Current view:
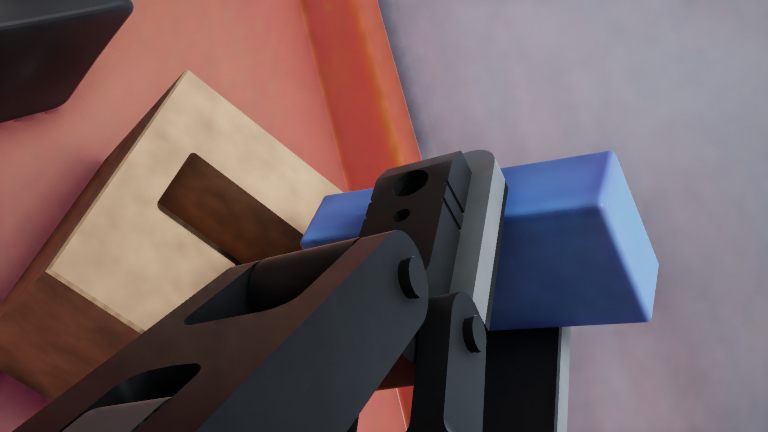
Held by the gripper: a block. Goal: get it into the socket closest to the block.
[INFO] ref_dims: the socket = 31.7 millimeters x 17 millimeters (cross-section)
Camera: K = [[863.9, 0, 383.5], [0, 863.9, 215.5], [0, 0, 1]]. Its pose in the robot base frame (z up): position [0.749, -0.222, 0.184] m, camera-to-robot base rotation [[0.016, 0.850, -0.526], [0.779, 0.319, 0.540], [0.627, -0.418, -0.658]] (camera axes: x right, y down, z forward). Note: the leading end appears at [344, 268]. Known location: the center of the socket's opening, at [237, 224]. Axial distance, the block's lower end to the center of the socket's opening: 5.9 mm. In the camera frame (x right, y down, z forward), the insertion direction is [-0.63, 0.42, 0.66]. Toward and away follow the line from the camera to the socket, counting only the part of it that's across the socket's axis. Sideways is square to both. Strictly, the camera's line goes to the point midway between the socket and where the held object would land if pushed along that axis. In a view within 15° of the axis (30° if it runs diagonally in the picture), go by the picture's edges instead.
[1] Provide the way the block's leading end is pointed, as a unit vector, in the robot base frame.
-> [-0.17, -0.35, -0.92]
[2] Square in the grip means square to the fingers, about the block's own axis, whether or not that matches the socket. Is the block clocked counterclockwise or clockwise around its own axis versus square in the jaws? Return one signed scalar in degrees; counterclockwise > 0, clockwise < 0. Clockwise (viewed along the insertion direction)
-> 0
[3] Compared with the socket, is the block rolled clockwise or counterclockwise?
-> clockwise
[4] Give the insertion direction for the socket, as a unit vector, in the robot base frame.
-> [0.00, 0.00, -1.00]
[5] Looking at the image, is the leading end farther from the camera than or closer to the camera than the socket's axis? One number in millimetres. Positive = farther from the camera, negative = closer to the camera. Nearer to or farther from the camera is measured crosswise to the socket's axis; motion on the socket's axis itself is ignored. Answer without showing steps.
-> 11.7
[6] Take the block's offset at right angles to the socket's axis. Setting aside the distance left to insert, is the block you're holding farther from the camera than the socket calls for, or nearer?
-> Farther
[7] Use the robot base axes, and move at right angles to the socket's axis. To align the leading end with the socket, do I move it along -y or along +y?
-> -y
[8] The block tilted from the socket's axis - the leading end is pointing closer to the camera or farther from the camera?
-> closer
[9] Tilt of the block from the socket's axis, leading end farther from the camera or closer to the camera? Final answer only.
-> closer
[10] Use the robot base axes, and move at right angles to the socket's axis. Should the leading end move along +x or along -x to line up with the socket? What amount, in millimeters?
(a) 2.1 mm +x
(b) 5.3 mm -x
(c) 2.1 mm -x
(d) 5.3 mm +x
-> b
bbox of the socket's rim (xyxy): [155, 149, 309, 299]
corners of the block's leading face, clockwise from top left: [322, 192], [385, 289], [365, 341], [296, 243]
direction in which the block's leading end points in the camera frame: [-0.85, 0.14, 0.51]
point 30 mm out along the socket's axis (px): [322, 155]
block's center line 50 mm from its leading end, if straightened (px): [517, 157]
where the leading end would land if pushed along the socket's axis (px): [327, 278]
